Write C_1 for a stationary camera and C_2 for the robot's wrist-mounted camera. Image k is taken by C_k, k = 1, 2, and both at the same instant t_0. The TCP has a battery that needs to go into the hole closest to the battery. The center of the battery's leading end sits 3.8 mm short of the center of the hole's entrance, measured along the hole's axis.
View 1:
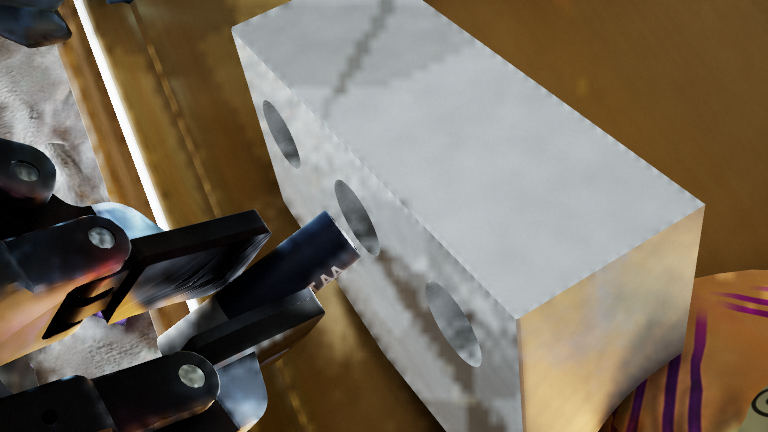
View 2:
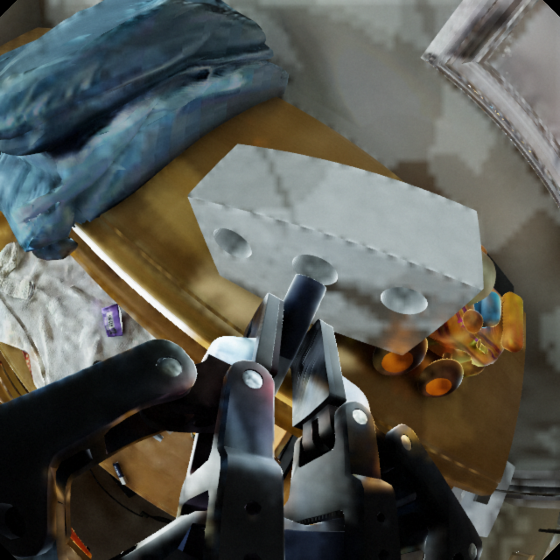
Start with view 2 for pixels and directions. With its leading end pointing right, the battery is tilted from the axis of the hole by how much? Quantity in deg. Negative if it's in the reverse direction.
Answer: 2

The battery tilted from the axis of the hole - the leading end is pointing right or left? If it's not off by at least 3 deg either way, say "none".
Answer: none

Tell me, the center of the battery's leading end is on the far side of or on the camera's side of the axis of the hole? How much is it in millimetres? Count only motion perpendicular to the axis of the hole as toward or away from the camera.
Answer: 2.3 mm to the far side

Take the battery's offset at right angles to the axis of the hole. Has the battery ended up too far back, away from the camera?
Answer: Yes

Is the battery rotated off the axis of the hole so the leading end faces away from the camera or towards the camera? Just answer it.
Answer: Towards

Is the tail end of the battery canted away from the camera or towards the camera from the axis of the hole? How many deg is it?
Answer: 19 deg away
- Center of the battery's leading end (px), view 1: [344, 232]
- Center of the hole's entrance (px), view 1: [356, 217]
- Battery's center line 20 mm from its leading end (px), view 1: [276, 285]
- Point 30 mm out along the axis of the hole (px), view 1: [241, 279]
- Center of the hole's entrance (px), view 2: [314, 270]
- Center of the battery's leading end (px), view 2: [311, 281]
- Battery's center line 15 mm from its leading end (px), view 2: [296, 314]
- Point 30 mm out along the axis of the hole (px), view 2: [286, 335]
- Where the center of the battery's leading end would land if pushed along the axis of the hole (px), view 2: [314, 273]
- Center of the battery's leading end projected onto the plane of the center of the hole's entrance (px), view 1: [358, 225]

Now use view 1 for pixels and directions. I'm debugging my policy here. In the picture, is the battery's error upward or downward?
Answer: Downward
